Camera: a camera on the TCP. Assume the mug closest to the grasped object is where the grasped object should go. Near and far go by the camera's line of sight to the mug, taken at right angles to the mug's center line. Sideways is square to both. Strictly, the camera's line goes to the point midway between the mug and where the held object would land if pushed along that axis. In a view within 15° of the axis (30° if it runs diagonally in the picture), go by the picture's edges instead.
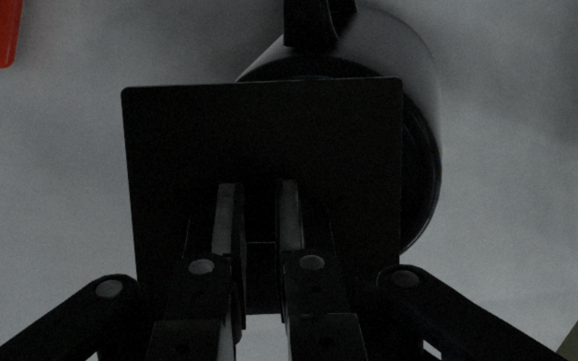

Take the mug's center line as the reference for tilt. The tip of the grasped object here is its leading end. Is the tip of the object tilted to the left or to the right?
The tip is tilted to the left.
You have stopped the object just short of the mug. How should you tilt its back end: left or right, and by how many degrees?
Left, 12°
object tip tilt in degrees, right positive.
-12
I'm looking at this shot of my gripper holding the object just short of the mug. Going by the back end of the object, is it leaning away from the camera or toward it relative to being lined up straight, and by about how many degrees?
Toward the camera, 12°
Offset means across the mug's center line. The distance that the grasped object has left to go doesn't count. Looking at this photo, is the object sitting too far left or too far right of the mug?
It's sitting too far left.
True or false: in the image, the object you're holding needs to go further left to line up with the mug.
False
